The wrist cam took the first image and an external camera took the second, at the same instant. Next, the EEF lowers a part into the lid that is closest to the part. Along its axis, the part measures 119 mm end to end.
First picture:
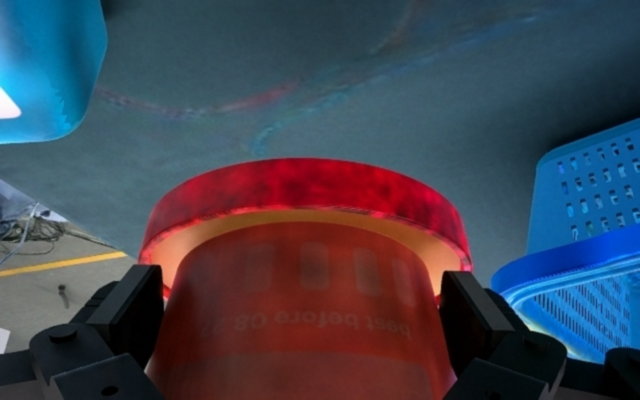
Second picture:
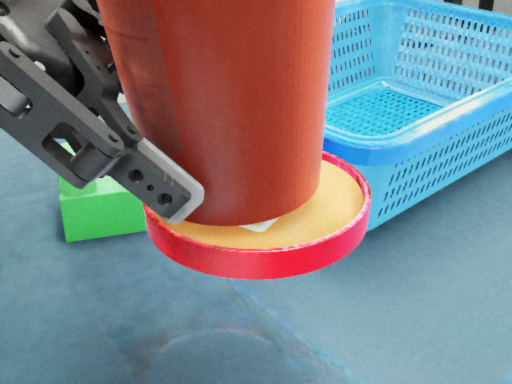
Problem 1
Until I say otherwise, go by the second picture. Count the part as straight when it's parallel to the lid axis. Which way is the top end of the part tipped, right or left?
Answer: It's tipped left.
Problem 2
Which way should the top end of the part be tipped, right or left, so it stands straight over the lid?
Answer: It should be tipped right.
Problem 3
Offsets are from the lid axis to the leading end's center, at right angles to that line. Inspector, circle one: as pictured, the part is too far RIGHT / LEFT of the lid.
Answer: Left
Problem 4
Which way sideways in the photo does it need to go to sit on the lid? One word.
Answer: right
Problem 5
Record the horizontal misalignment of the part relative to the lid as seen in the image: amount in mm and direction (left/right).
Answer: 9.9 mm left
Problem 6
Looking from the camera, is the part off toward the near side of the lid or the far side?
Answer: Near side
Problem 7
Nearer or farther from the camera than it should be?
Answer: nearer
